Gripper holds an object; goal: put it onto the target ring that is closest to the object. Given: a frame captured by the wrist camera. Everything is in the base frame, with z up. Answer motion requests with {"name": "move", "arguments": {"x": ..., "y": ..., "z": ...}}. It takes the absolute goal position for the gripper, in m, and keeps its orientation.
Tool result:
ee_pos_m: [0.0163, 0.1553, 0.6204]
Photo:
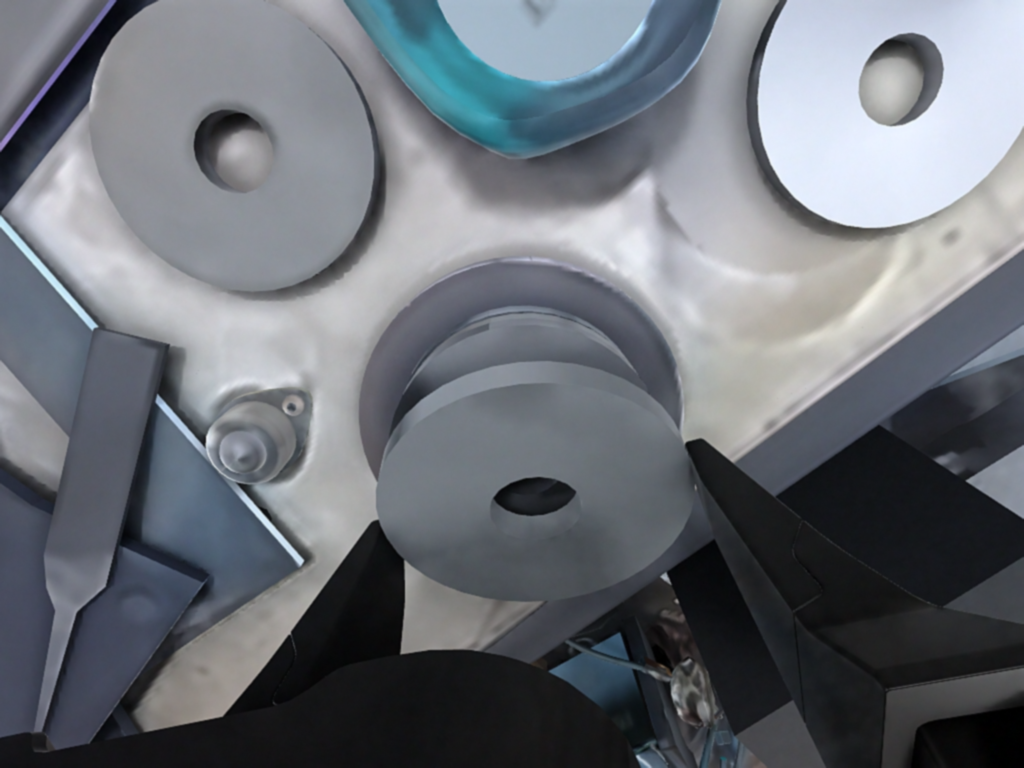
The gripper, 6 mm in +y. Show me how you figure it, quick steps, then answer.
Now at [0.0163, 0.1553, 0.6204]
Move by [0.0000, 0.0060, 0.0000]
x: 0.0163 + 0.0000 = 0.0163
y: 0.1553 + 0.0060 = 0.1613
z: 0.6204 + 0.0000 = 0.6204
Answer: {"name": "move", "arguments": {"x": 0.0163, "y": 0.1613, "z": 0.6204}}
